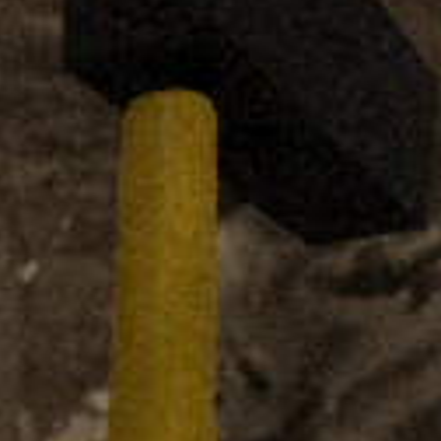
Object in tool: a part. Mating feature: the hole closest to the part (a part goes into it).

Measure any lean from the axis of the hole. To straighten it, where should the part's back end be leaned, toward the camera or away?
It should be leaned toward the camera.
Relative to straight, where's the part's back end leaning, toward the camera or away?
It's leaning away from the camera.
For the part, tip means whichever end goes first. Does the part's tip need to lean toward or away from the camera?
It needs to lean away from the camera.
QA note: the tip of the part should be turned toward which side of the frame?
Right
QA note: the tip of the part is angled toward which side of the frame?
Left
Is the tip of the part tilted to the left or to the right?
The tip is tilted to the left.
